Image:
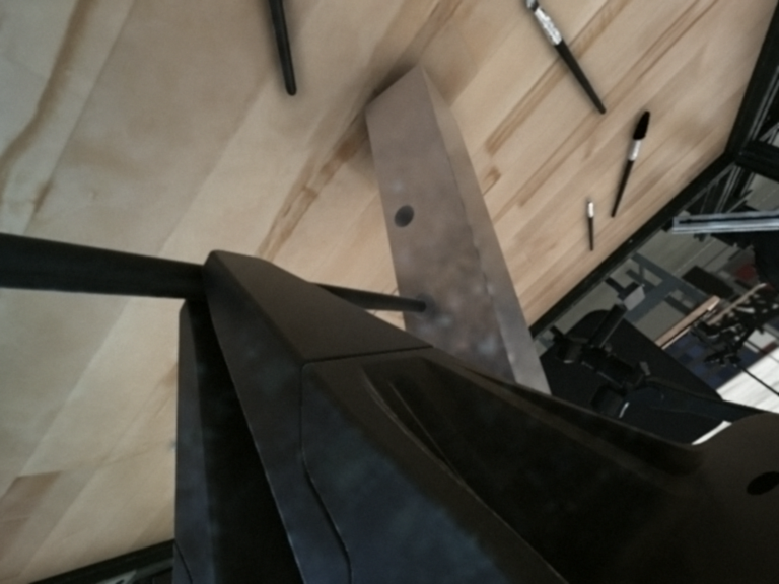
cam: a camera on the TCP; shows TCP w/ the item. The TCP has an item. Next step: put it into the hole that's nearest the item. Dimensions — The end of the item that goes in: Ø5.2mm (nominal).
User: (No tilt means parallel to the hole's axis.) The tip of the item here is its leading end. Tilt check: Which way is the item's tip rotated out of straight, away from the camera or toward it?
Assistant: The tip is rotated 5° away from the camera.

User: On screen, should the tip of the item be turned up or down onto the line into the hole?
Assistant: down

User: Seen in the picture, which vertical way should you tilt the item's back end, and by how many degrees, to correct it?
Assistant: Up, 8°
